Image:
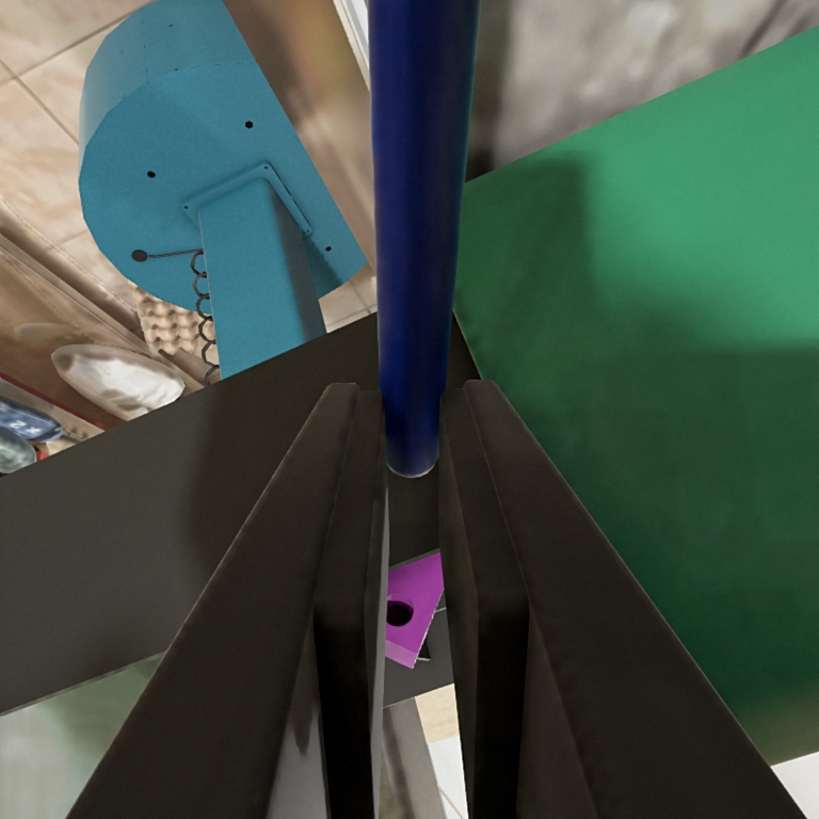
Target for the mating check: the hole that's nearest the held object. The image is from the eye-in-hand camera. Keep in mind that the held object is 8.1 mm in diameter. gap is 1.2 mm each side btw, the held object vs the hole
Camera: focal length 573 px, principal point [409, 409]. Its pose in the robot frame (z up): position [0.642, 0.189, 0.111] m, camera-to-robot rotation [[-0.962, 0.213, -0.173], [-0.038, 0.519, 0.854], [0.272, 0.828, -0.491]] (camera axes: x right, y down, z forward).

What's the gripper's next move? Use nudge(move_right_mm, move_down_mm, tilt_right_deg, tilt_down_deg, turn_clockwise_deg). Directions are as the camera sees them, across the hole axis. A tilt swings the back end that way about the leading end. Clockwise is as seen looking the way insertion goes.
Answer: nudge(0.5, -4.2, 1, 10, 0)
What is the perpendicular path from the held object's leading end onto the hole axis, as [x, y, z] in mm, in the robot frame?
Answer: [-1.6, 0.0, -3.9]
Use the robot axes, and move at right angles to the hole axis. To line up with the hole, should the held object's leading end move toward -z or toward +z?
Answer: -z
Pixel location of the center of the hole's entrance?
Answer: [397, 609]
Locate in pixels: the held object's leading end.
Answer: [410, 460]
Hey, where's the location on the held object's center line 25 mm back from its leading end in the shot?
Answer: [414, 329]
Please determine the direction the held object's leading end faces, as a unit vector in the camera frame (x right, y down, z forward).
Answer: [-0.02, 0.66, 0.75]
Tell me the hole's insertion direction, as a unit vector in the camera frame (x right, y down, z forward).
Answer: [-0.04, 0.52, 0.85]
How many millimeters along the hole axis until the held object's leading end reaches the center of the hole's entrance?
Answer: Unclear from nearly end-on: about 112 to 132 mm. A look from the side would help.
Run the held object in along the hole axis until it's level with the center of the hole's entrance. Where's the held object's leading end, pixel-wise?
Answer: [395, 623]
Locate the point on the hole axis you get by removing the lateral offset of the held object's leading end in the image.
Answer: [414, 435]
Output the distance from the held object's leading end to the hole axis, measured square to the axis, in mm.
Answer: 4
